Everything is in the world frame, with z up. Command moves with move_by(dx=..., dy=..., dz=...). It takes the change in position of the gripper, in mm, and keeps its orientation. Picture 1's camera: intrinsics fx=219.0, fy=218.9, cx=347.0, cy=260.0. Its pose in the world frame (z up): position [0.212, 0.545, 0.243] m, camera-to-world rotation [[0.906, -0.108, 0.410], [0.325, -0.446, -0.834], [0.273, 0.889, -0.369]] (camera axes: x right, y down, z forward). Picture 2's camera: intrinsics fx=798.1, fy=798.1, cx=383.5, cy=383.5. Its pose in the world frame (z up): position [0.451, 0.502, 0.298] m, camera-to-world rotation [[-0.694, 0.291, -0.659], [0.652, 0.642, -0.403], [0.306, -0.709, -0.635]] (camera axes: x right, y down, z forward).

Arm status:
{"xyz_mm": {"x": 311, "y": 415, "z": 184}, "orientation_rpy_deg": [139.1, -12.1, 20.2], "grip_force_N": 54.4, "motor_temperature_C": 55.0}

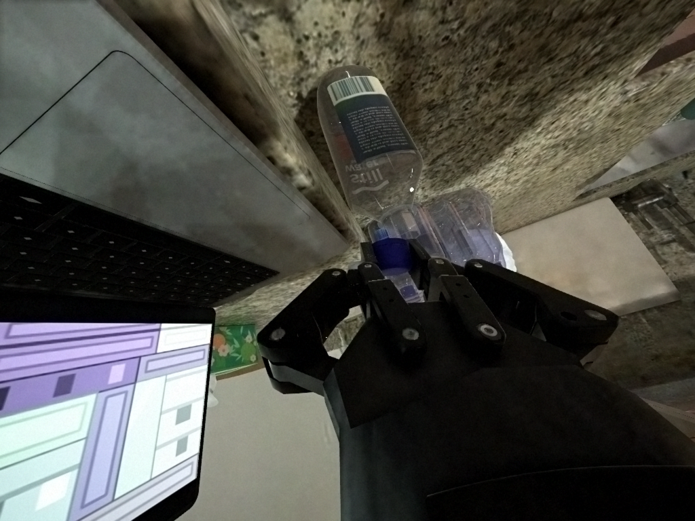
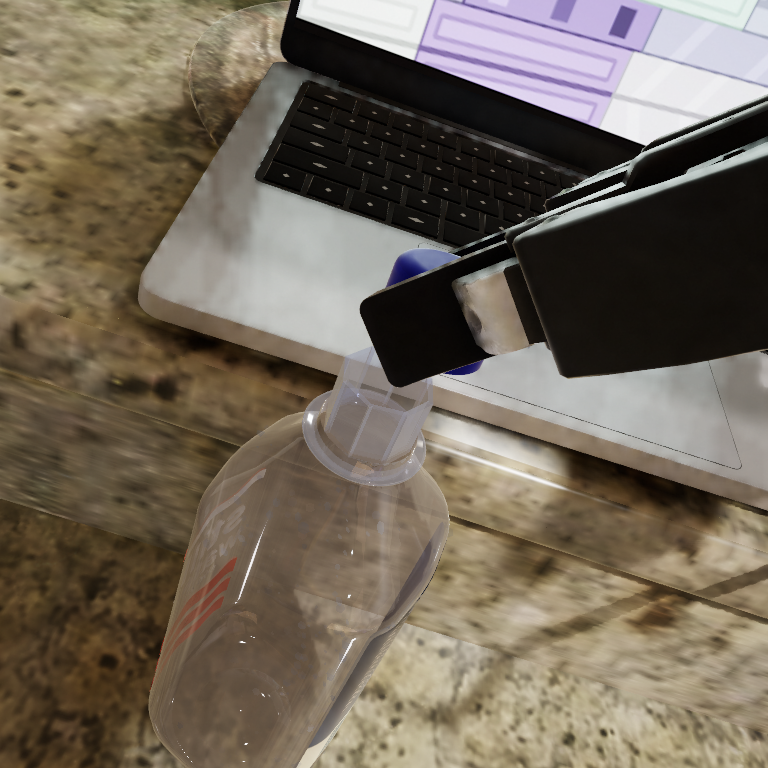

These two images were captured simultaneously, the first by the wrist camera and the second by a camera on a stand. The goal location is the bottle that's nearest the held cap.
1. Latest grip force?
54.4 N
